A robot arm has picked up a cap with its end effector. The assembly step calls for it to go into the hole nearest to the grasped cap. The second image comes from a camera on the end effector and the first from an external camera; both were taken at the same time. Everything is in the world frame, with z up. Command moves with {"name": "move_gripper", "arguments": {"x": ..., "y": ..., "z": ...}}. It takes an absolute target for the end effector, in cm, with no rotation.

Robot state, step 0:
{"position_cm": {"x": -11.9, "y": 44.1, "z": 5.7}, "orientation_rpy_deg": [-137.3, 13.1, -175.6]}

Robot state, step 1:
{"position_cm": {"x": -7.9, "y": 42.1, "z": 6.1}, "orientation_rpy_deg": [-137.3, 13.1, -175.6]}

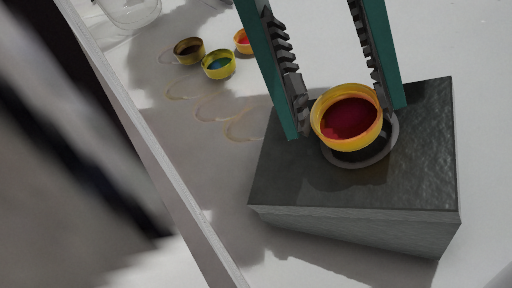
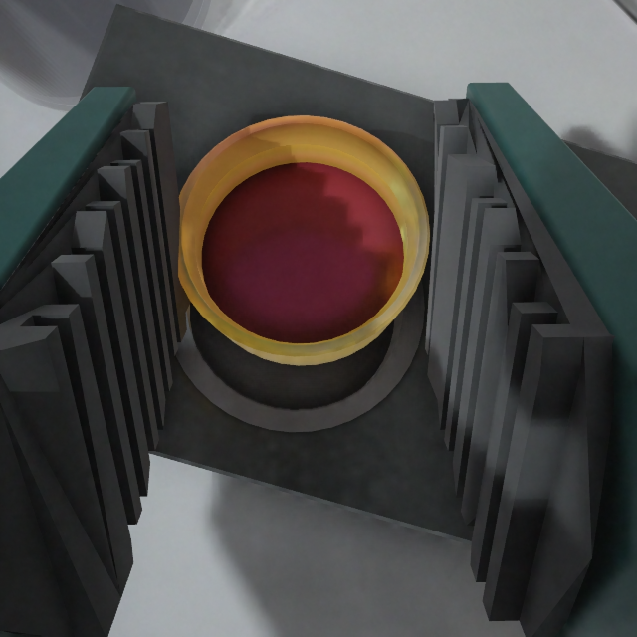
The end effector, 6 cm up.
{"name": "move_gripper", "arguments": {"x": -7.9, "y": 42.1, "z": 12.1}}

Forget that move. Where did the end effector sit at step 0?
{"x": -11.9, "y": 44.1, "z": 5.7}
